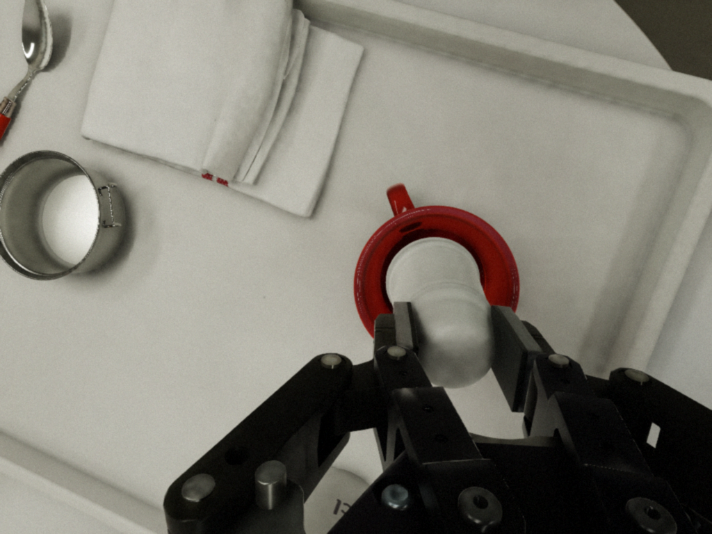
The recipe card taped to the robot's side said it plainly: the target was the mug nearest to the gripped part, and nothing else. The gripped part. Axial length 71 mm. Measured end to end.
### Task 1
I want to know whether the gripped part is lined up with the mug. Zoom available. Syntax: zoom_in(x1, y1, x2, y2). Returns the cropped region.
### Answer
zoom_in(280, 120, 590, 430)
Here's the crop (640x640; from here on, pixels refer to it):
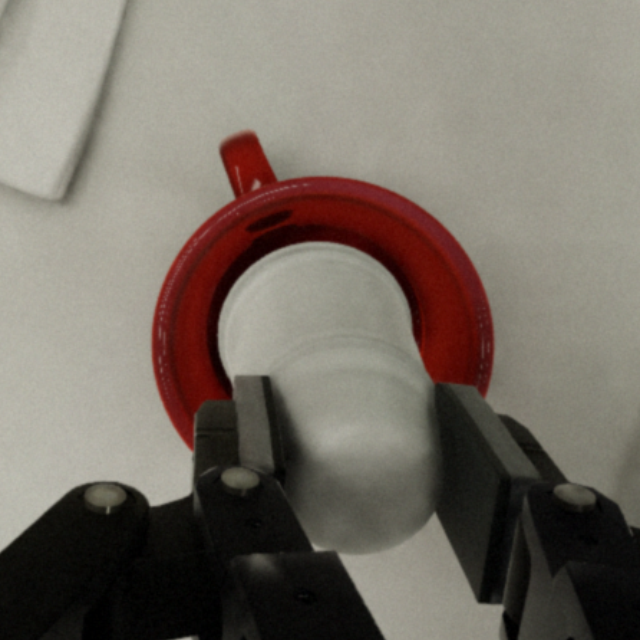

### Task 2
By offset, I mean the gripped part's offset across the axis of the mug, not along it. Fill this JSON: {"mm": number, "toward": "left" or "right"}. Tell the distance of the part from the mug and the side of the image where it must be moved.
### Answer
{"mm": 1.7, "toward": "right"}

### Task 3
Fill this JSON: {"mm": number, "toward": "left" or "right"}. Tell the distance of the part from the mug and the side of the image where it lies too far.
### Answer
{"mm": 1.7, "toward": "left"}

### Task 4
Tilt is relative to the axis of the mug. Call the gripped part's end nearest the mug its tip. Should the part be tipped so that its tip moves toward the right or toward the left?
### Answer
Its tip should move toward the right.

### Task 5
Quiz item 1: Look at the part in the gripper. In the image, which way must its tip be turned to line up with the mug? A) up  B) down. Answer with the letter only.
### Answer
B

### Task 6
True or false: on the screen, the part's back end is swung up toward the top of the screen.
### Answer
False

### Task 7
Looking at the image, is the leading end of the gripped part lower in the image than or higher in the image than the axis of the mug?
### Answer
higher

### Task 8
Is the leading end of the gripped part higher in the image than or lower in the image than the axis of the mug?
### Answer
higher

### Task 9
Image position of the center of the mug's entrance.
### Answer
[318, 345]

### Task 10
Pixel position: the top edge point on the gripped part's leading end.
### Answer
[317, 240]

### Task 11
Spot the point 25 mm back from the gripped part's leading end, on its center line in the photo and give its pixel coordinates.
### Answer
[328, 377]

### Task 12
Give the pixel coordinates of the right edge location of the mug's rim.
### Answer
[478, 346]

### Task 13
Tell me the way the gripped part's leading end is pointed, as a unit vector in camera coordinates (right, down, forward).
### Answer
[0.04, -0.34, 0.94]

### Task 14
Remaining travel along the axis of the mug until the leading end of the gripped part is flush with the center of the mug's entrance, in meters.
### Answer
Can't tell exactly when looking along the axis: roughly 0.0240 to 0.0490 m. A side view would settle it.

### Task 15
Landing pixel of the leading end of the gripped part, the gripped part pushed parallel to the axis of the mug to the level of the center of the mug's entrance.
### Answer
[312, 328]
